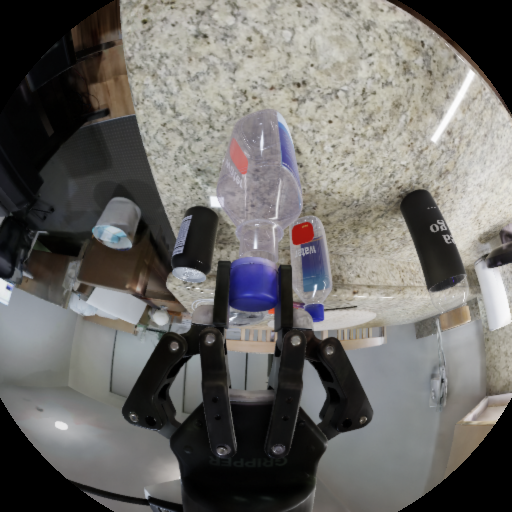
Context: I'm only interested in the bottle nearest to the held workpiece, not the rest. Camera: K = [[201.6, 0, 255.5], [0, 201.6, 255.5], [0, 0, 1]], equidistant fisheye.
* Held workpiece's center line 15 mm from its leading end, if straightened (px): (252, 292)
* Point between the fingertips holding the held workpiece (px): (253, 268)
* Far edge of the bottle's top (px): (257, 267)
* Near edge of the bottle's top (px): (259, 248)
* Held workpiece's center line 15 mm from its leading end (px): (252, 292)
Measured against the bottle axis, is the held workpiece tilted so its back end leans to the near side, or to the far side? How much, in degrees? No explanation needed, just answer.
4.3° to the near side
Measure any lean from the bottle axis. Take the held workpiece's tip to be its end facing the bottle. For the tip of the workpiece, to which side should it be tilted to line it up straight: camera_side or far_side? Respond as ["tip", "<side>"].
["tip", "camera_side"]
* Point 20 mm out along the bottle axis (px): (257, 289)
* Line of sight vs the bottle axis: 62.2°
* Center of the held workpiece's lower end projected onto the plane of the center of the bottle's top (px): (253, 259)
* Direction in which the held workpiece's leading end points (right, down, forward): [0.02, -0.84, 0.54]
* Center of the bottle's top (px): (258, 259)
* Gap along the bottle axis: 0.7 cm
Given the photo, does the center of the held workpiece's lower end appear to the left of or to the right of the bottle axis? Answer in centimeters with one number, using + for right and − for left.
-0.3
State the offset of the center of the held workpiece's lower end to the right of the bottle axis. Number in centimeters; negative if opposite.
-0.3
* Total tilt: 4.5°
